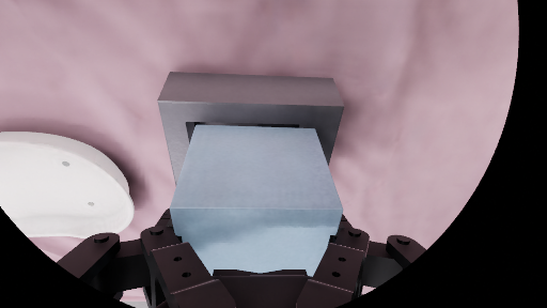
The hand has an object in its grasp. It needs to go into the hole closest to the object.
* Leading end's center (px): [254, 174]
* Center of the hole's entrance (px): [246, 167]
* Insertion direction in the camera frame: [-0.05, -0.67, 0.74]
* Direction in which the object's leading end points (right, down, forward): [-0.06, -0.56, 0.83]
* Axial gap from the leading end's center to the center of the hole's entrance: 6.3 mm
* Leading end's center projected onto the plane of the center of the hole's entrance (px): [254, 167]
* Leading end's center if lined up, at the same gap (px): [246, 173]
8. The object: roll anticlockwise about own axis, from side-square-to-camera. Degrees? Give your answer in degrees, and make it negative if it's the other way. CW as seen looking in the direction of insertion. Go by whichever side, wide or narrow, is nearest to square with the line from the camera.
-3
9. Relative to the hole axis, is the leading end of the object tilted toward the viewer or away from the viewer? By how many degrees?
Away, 8 degrees
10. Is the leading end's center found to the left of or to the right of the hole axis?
Right
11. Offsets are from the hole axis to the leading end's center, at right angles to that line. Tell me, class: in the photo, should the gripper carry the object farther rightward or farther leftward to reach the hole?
It should carry it farther leftward.
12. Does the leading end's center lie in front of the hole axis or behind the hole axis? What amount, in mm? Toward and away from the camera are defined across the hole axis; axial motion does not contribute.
Behind, 0.1 mm
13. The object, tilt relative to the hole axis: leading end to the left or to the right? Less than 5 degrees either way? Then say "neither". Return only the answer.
neither
